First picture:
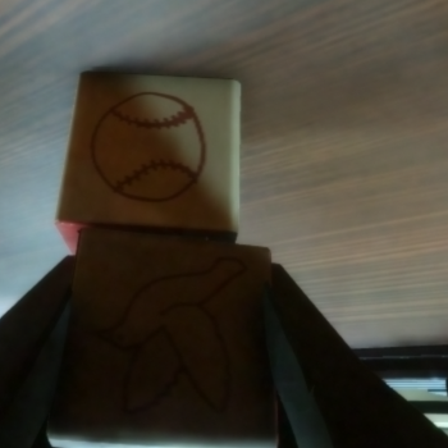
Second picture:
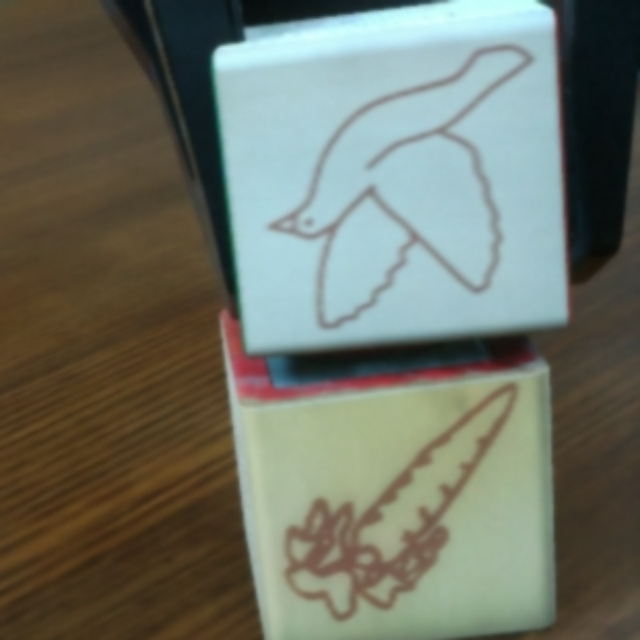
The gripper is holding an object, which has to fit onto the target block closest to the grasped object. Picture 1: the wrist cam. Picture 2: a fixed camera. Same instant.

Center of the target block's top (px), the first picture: (149, 253)
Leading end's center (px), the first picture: (165, 265)
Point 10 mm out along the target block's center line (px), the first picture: (144, 310)
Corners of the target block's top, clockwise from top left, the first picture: (49, 221), (240, 232), (226, 277), (78, 268)
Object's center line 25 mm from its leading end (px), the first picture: (155, 421)
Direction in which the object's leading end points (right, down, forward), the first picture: [0.05, -0.83, 0.55]
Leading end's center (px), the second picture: (399, 310)
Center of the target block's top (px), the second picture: (370, 333)
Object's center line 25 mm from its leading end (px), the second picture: (379, 66)
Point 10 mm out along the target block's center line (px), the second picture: (363, 242)
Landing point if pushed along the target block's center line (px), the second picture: (400, 329)
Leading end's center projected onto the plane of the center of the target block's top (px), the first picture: (166, 254)
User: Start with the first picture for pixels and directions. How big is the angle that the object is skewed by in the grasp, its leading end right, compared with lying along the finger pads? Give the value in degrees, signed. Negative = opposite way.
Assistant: 1
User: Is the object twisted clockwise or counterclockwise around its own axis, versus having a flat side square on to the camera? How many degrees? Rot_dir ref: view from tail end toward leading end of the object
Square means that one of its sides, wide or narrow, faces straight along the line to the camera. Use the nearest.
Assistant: Clockwise, 6 degrees
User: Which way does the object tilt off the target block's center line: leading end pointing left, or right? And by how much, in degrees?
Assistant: 0 degrees
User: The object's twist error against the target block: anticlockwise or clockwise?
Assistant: The twist error is clockwise.
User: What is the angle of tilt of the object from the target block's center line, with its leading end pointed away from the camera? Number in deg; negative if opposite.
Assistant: 6
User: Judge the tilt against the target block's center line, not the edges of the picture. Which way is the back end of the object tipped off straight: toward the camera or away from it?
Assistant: The back end is tipped toward the camera.
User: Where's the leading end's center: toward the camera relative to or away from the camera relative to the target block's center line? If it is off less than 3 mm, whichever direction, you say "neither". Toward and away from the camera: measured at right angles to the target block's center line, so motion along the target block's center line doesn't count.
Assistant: neither
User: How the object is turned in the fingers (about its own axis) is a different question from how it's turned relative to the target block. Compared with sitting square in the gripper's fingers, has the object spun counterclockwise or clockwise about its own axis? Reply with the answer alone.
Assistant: Clockwise
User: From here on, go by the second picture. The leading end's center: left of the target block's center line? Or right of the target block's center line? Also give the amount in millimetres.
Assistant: Right, 3 mm
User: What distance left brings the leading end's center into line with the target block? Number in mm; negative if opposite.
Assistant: 3
